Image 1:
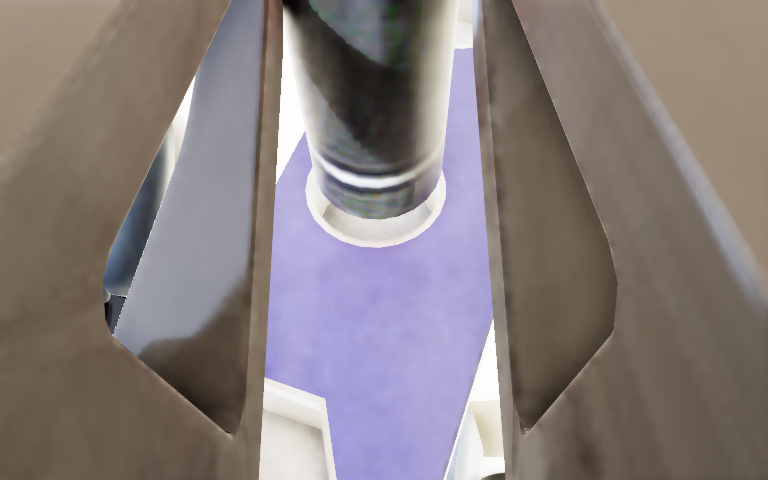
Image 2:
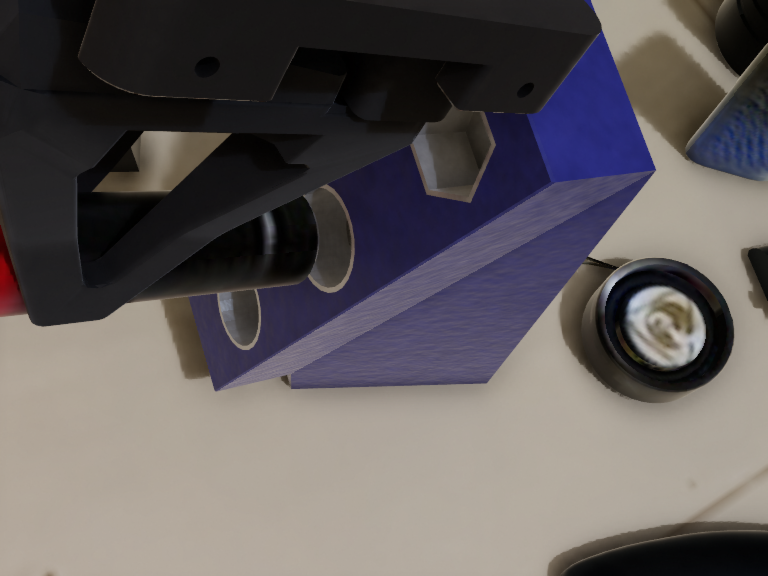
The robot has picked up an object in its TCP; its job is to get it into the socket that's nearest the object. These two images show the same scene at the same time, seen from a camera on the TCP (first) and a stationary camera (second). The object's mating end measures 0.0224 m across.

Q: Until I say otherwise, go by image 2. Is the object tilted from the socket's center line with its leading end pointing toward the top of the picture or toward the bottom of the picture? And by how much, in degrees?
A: 3.1 deg down
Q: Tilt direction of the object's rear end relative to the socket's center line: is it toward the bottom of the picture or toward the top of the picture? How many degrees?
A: 3.1 deg up
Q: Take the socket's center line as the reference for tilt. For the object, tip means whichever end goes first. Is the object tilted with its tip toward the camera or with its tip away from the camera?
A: It's tilted 5.0° with its tip away from the camera.
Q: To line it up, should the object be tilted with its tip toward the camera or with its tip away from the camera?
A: Tilt it 5.0° with its tip toward the camera.
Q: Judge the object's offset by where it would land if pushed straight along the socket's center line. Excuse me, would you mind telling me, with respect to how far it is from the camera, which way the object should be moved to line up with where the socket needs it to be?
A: Farther from the camera
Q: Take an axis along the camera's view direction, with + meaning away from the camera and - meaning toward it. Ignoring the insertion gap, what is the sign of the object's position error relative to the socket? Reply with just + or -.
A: -
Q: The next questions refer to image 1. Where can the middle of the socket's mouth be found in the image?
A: (375, 187)
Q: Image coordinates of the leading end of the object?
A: (377, 167)
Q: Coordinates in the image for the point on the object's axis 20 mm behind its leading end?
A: (373, 98)
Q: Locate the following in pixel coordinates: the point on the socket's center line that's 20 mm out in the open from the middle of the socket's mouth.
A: (373, 115)
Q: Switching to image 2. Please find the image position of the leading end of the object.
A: (294, 236)
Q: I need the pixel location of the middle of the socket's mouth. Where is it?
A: (323, 238)
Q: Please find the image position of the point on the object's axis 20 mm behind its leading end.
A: (218, 241)
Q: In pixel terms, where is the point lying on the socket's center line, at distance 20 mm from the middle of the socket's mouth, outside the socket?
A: (247, 248)
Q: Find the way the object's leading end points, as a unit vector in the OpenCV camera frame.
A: [0.76, -0.09, 0.64]
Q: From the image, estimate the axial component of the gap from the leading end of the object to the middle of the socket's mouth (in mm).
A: 8.1
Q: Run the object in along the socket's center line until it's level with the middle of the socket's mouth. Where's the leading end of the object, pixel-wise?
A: (324, 232)
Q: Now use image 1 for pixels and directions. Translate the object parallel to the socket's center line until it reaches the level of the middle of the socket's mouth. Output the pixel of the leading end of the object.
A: (378, 193)
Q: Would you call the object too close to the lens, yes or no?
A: Yes
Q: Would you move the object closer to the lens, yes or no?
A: No
